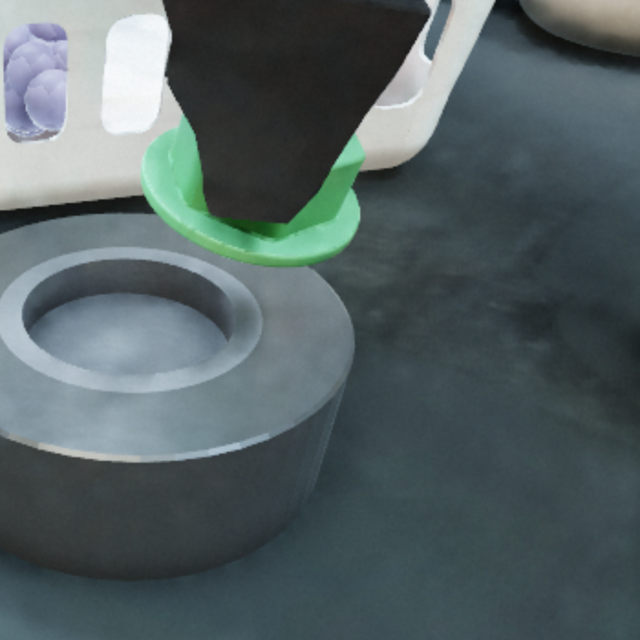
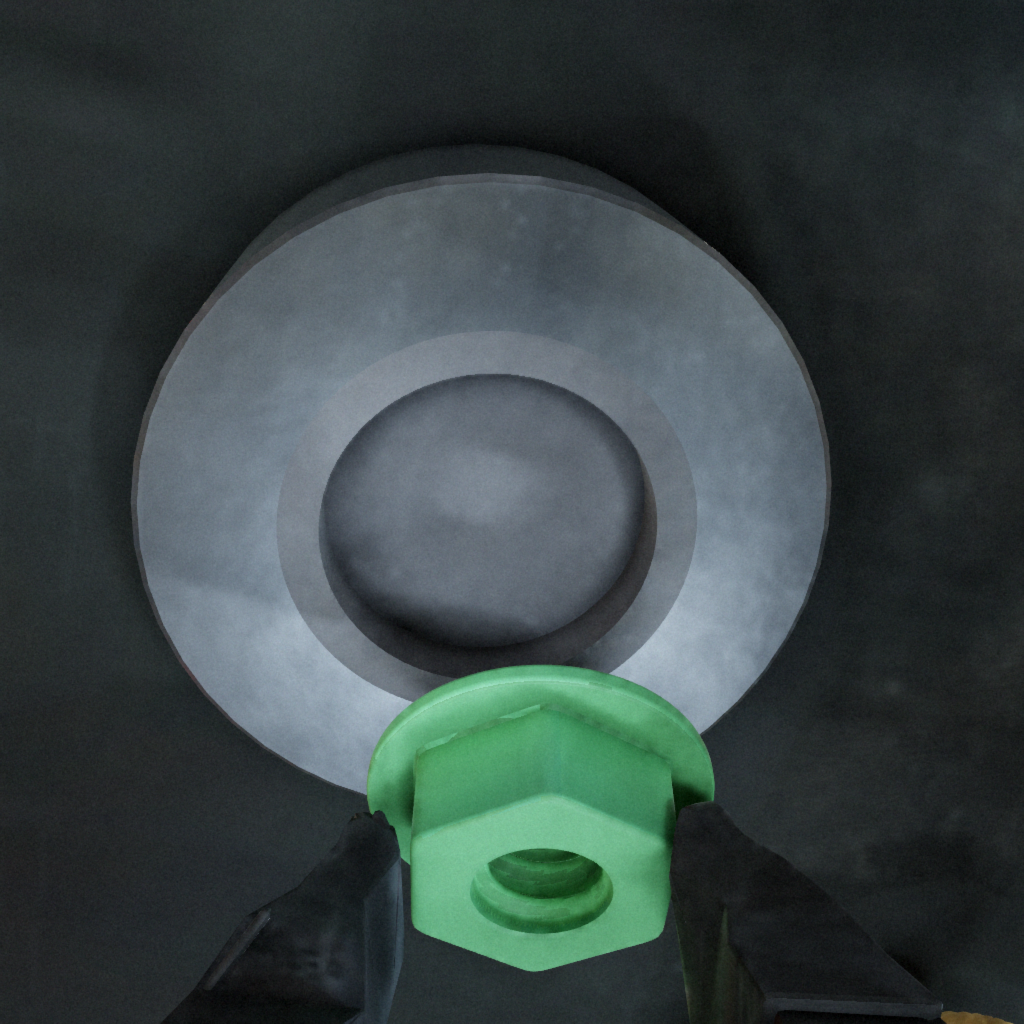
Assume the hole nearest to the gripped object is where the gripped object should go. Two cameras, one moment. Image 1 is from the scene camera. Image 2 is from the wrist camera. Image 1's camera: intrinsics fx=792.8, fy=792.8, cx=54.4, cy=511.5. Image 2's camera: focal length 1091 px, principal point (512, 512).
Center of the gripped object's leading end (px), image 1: (247, 197)
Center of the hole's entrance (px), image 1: (128, 311)
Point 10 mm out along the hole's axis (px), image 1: (131, 259)
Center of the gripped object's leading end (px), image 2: (539, 784)
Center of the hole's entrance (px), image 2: (489, 536)
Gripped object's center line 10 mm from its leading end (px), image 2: (541, 869)
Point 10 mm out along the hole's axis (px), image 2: (495, 578)
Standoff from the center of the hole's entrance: 22.1 mm
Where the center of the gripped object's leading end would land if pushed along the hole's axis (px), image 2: (521, 665)
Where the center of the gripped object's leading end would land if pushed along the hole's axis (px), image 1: (227, 320)
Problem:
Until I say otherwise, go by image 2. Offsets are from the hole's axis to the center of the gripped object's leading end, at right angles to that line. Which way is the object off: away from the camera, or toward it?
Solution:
away
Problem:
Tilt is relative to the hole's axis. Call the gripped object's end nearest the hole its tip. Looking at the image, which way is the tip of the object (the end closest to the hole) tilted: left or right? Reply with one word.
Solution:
right
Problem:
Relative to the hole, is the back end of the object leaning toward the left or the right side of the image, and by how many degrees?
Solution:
Toward the left side, 6 degrees
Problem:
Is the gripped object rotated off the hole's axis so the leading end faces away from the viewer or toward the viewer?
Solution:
Toward
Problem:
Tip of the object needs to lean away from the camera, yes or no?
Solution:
Yes
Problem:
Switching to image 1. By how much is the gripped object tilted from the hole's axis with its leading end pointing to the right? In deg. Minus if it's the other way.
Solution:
-11
